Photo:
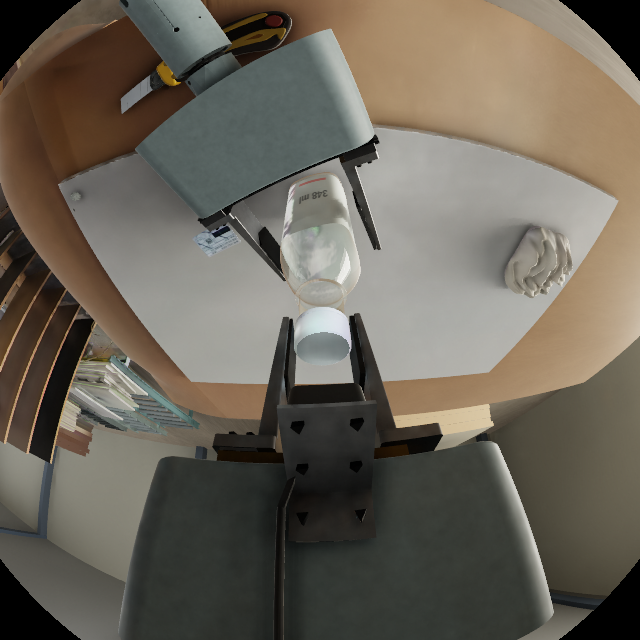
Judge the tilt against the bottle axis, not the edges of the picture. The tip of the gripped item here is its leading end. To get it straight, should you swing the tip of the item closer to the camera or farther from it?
closer
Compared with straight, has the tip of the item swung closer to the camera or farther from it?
farther
